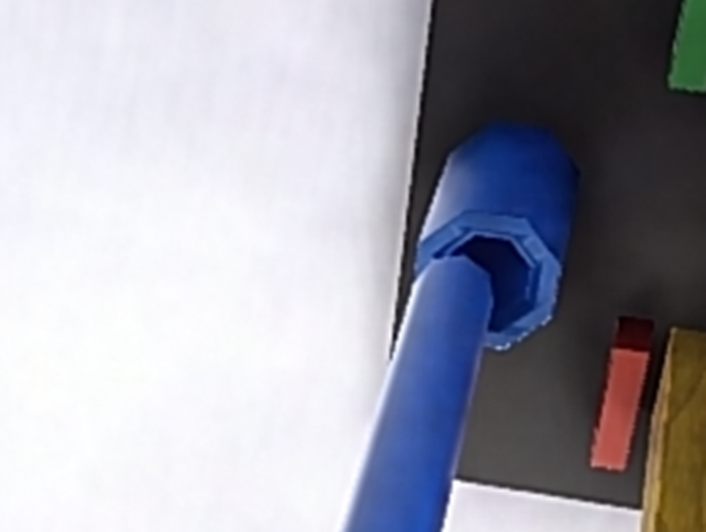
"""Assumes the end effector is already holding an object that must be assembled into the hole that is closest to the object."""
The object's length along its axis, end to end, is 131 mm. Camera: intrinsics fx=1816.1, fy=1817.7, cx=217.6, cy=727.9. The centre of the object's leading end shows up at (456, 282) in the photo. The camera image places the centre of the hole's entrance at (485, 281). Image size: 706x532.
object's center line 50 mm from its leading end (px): (402, 489)
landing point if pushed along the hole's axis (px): (465, 251)
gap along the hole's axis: 9 mm
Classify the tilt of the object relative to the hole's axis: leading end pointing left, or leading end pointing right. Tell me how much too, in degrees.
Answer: left, 1 degree
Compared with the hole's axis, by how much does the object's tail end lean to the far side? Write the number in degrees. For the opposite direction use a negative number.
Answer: -1
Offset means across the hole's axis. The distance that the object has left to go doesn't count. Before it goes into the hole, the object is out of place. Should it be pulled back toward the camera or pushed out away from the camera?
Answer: Pushed out
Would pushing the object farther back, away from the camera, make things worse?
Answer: No
